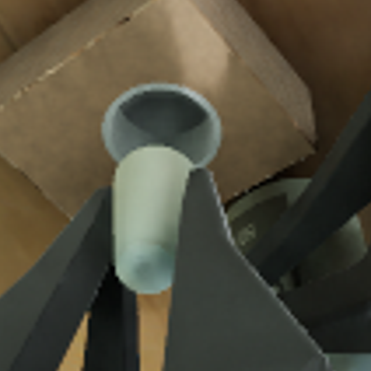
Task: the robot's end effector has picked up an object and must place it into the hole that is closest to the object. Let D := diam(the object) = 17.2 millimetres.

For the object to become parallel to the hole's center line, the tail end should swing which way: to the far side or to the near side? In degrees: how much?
far side, 13.4°

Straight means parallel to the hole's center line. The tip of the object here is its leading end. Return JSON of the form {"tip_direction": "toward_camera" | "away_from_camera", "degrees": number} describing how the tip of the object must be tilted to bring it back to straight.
{"tip_direction": "toward_camera", "degrees": 13.4}
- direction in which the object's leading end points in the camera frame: [0.15, -0.42, 0.90]
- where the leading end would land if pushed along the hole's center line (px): [163, 117]

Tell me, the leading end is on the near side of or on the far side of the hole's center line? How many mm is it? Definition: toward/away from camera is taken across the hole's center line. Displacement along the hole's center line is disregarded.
near side, 4.3 mm

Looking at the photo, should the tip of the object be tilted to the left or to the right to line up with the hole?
To the left.

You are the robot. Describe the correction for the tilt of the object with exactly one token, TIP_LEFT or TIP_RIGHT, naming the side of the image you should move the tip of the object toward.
TIP_LEFT
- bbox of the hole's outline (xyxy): [110, 89, 214, 174]
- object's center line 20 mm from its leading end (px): [144, 233]
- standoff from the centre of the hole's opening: 23.6 mm
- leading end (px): [157, 185]
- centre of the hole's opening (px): [161, 133]
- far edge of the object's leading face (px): [153, 224]
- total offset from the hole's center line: 4.3 mm
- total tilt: 14.1°
